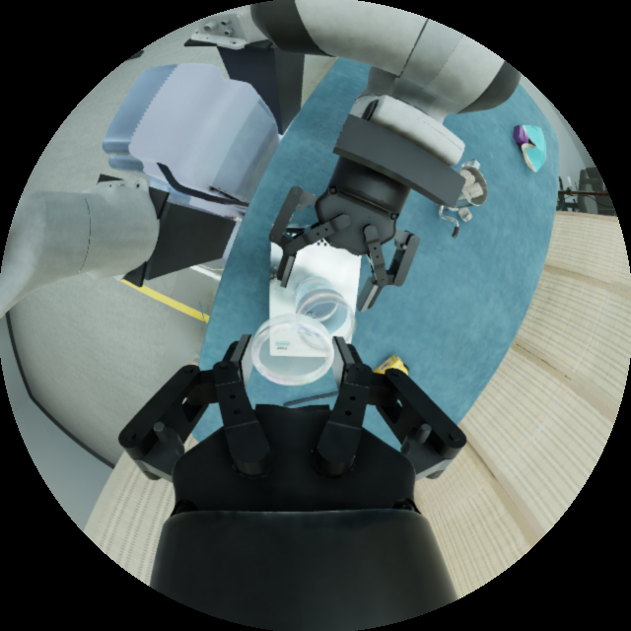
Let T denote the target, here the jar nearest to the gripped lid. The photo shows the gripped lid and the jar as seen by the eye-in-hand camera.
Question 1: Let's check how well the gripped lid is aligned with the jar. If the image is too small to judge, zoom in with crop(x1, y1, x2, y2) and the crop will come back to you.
crop(190, 230, 400, 440)
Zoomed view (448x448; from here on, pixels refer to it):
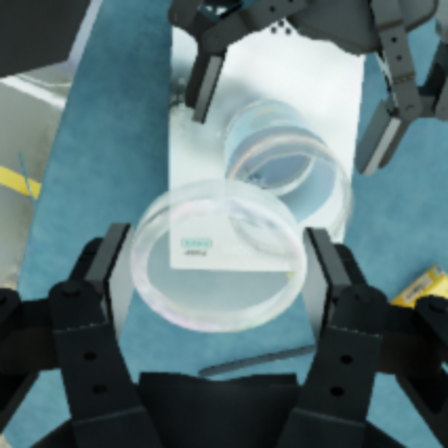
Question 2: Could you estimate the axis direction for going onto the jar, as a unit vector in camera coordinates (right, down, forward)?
[-0.09, -0.33, 0.94]
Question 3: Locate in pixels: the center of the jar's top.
[293, 210]
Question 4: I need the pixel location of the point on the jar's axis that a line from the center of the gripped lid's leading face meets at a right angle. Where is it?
[308, 253]
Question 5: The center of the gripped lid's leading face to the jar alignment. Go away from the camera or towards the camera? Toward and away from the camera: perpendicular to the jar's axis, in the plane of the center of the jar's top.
Away
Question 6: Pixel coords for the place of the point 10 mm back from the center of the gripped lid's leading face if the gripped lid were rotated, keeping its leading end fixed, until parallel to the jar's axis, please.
[218, 267]
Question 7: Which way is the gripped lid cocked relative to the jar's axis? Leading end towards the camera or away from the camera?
Towards
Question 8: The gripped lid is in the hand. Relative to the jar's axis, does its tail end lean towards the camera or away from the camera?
Away
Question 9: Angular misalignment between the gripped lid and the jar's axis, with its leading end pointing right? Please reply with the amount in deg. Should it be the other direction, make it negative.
+3
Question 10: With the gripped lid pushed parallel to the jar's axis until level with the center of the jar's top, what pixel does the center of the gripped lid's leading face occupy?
[218, 209]
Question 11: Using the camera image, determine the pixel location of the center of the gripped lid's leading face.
[218, 252]
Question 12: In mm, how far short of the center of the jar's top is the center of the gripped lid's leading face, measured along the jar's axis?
37.9 mm
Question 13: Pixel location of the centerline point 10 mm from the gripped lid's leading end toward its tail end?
[217, 272]
